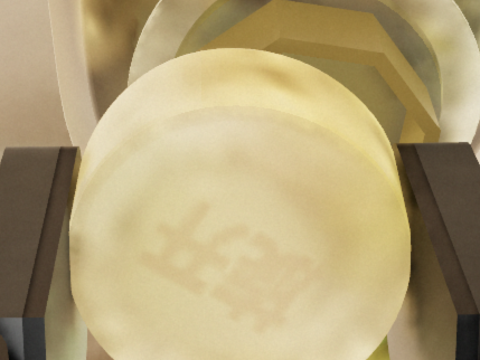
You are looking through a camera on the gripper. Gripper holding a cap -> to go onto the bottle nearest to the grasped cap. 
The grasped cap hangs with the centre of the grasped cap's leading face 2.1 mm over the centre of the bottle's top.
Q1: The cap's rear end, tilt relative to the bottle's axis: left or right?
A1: Right

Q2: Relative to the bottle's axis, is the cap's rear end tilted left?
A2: No

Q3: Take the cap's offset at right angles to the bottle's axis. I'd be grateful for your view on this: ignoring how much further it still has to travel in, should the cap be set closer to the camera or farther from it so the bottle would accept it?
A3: closer

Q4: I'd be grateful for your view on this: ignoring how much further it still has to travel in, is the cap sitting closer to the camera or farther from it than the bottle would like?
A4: farther

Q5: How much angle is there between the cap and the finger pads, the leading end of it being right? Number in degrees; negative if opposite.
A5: -1.5

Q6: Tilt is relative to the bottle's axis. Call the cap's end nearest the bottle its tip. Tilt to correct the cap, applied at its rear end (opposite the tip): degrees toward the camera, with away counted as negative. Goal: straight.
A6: -3.7°

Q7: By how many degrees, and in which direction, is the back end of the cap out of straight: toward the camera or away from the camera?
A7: 3.7°, toward the camera
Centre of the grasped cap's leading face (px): (237, 194)
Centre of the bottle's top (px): (308, 159)
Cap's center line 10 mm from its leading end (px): (243, 238)
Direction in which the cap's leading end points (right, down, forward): [-0.01, -0.31, 0.95]
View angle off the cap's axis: 22.8°
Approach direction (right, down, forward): [0.01, -0.37, 0.93]
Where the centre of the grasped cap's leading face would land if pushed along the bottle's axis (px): (236, 184)
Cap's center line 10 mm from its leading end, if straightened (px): (240, 245)
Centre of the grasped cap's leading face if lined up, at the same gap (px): (310, 168)
